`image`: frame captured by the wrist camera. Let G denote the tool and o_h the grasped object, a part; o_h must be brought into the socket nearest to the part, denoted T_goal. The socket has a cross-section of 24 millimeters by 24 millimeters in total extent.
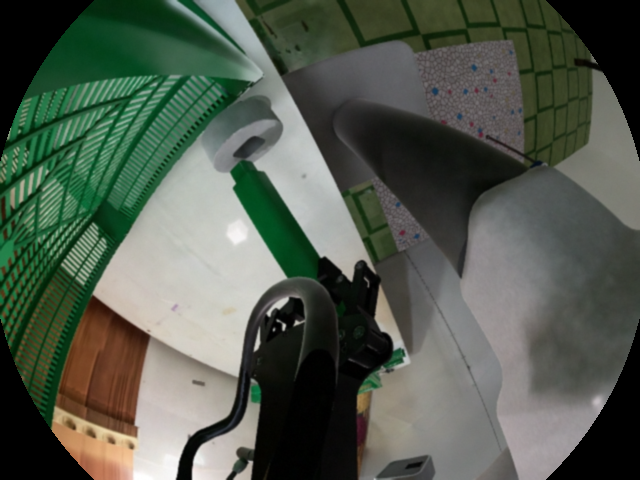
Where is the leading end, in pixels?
[241, 166]
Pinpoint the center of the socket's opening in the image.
[249, 147]
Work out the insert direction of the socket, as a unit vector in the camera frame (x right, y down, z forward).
[-0.56, -0.82, -0.06]
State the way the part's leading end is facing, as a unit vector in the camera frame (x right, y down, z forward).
[-0.55, -0.84, 0.03]
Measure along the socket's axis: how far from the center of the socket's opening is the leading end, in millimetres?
7.8 mm
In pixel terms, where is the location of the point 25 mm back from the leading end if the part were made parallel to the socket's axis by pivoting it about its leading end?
[257, 192]
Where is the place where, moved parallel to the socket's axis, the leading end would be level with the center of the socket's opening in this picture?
[236, 159]
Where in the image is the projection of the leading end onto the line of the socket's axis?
[254, 155]
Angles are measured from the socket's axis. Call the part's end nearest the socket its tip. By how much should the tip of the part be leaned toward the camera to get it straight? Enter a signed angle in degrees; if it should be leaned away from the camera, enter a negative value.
5°
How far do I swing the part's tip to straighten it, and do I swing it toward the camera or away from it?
5°, toward the camera
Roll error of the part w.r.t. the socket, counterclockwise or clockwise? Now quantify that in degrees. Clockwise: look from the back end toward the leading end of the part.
3° counterclockwise
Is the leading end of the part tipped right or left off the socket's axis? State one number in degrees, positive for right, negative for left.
1
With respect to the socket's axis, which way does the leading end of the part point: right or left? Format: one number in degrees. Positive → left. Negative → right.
-1
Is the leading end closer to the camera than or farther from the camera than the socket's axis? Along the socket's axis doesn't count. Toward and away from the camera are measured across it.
Farther
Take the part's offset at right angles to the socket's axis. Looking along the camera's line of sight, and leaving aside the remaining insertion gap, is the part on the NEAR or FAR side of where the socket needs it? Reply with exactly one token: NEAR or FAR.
FAR
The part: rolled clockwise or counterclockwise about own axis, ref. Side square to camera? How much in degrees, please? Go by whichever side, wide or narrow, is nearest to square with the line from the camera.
29° counterclockwise
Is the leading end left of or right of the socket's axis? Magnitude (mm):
13.7 mm left
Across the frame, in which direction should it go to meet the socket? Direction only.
right
